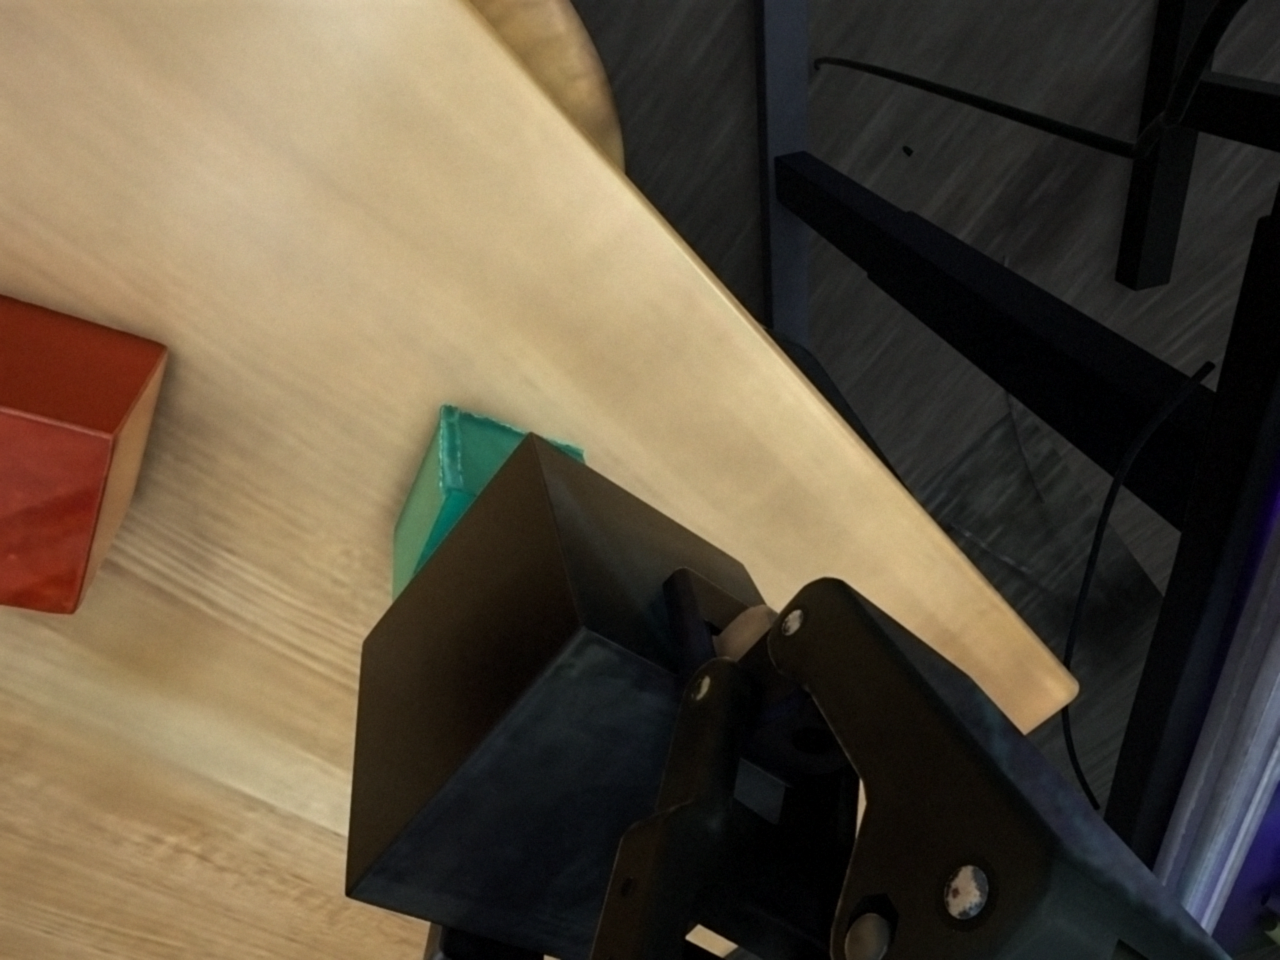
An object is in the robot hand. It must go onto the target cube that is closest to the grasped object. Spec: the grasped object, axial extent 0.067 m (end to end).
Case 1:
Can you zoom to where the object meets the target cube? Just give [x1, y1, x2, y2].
[230, 350, 840, 960]
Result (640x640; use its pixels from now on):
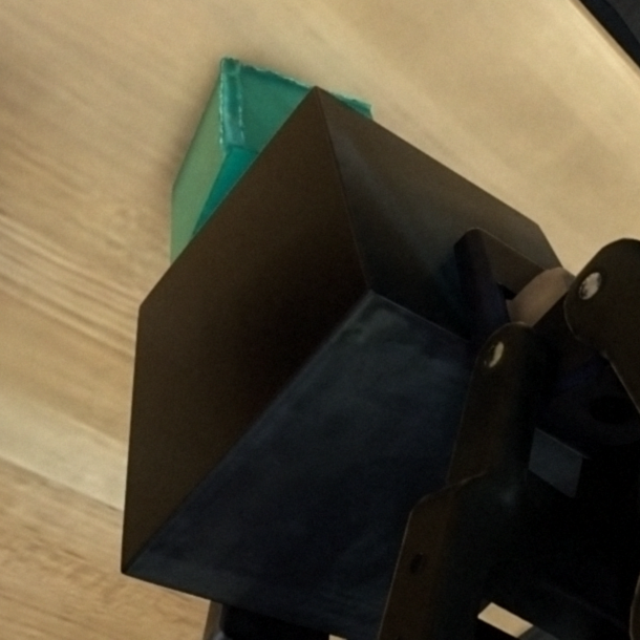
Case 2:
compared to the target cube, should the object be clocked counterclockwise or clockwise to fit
counterclockwise
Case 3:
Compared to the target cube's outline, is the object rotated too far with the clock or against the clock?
with
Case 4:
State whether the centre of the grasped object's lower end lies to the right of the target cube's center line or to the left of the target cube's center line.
right
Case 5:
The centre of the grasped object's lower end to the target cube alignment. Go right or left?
left
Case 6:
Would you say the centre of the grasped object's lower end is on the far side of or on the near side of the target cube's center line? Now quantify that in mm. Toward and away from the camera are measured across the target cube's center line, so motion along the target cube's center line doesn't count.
near side, 5.5 mm
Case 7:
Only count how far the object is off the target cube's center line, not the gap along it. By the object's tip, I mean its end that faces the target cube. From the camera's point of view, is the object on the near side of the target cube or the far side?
The near side.
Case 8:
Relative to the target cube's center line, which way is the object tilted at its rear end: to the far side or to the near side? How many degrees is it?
near side, 1.4 deg
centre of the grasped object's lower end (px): [345, 263]
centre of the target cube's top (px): [282, 240]
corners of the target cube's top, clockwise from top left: [225, 141], [402, 193], [331, 325], [162, 288]
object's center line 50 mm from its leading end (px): [383, 427]
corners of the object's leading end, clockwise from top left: [314, 82], [540, 223], [370, 408], [137, 306]
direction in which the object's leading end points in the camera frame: [-0.22, -0.48, 0.85]
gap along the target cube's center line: 20.7 mm
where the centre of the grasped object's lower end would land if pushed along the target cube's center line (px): [333, 211]
